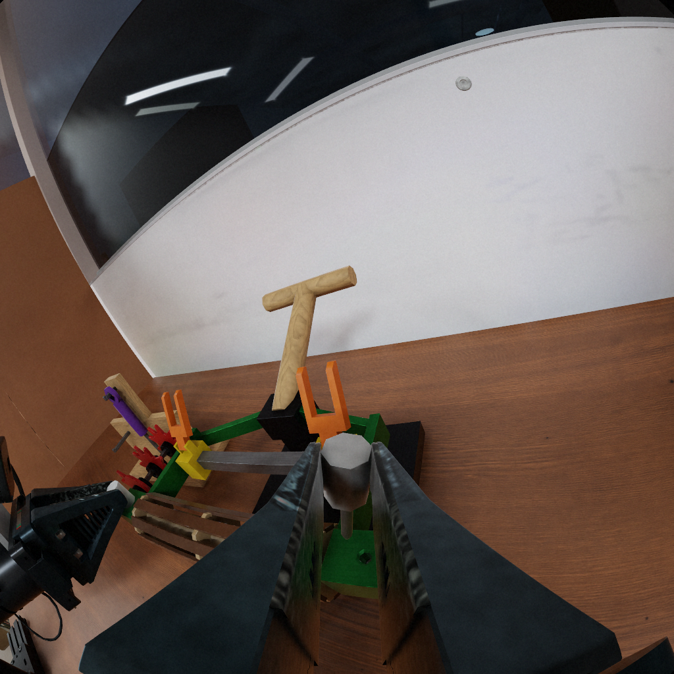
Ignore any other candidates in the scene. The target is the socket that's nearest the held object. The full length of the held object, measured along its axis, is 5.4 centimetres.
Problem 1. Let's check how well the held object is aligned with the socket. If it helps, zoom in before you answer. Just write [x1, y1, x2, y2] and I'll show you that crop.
[280, 480, 410, 610]
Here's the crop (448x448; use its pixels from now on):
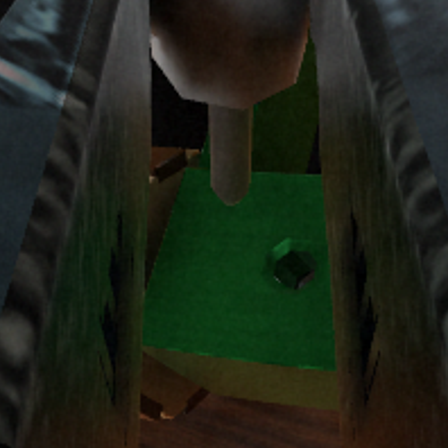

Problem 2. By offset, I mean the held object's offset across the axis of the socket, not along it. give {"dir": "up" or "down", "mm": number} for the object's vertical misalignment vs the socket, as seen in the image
{"dir": "up", "mm": 1.6}

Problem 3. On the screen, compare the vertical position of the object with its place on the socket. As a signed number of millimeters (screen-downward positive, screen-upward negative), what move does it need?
+1.6 mm

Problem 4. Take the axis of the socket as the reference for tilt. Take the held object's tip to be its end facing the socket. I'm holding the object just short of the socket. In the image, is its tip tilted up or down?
Down

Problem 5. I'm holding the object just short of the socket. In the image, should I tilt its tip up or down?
Up

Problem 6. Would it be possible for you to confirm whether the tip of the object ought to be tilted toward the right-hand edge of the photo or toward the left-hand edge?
It ought to be tilted toward the right-hand edge.

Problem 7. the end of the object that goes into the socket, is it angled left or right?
left

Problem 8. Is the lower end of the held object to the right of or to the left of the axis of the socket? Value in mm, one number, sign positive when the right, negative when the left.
-0.3
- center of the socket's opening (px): [291, 266]
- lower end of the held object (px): [230, 200]
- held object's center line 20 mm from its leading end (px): [230, 113]
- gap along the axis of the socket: 19.5 mm
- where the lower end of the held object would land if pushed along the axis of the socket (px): [289, 256]
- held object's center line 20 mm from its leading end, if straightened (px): [156, 125]
